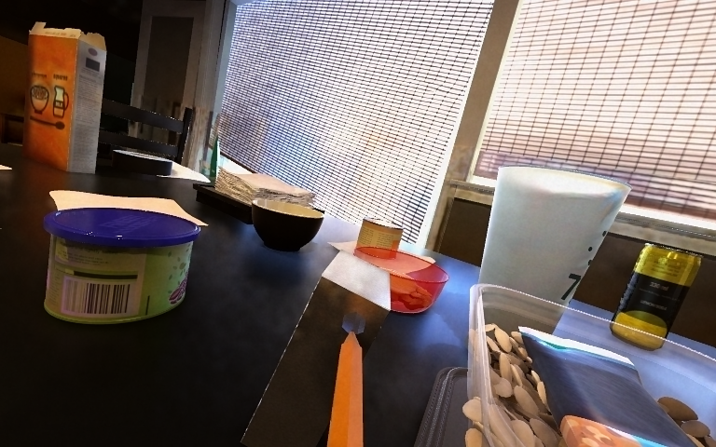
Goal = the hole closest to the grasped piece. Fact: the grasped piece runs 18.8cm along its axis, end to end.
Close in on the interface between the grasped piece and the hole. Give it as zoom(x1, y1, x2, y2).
zoom(300, 300, 400, 400)
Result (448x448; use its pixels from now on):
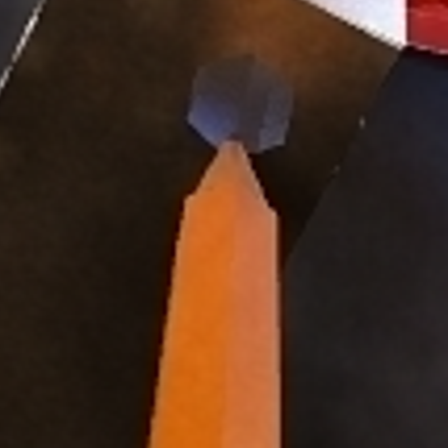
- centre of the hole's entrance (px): [240, 105]
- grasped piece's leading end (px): [233, 135]
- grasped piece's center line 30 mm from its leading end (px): [219, 344]
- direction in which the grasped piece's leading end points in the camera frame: [0.01, -0.07, 1.00]
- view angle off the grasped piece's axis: 25°
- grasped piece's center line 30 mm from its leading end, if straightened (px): [172, 367]
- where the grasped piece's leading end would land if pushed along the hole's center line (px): [234, 131]
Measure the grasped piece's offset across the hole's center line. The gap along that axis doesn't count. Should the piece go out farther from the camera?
No
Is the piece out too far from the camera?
Yes
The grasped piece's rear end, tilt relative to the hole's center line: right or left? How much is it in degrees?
right, 5°
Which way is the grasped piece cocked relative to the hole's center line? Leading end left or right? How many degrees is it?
left, 5°
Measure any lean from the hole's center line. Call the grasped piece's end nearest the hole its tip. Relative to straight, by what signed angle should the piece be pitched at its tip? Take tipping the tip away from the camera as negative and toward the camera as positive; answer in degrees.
+5°
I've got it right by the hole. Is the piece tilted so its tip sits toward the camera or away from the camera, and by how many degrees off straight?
Tip away from the camera, 5°
